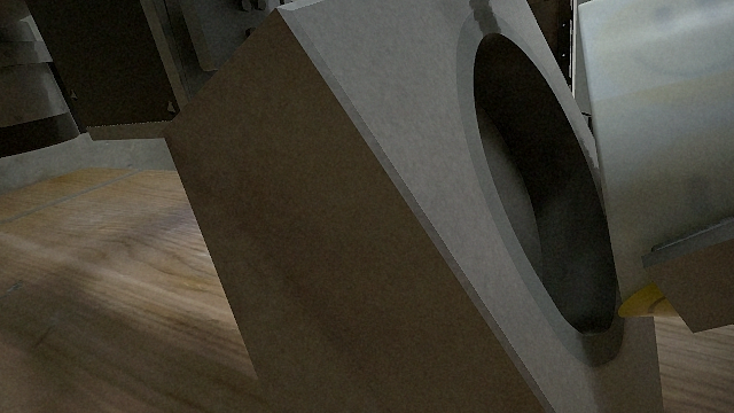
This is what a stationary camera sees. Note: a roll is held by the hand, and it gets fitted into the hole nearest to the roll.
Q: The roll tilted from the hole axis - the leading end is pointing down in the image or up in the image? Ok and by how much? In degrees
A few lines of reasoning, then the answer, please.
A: Leading end at (598, 163)
20 mm back along its center line: (714, 145)
If it were straight, that would be at (711, 126)
The difference has a component of 20.0 px down in the image
At about 5.17 px/mm, that's 20.0 / 5.17 = 3.9 mm
Its back end leans asin(3.9 / 20) = 11° that way, so its leading end points up in the image
=> 11° up
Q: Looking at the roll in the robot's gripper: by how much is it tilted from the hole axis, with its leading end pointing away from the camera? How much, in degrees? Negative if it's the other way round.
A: -9
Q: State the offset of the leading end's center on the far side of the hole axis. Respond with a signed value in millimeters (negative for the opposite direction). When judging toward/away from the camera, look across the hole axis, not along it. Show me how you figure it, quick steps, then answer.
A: Leading end at (598, 163), hole at (555, 175)
Gap along the axis ≈ 7.2 mm
Pushed straight in, it lands at (565, 174)
Its miss has a component of 9.8 px farther from the camera
Scale that way ≈ 1.22 px/mm
Offset = 9.8 / 1.22 = 8.0 mm
=> 8.0
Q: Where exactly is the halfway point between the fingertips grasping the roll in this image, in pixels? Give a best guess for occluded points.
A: (644, 195)
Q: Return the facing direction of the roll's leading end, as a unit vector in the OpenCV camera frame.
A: [-0.85, 0.12, 0.52]
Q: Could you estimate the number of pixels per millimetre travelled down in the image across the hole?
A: 4.6
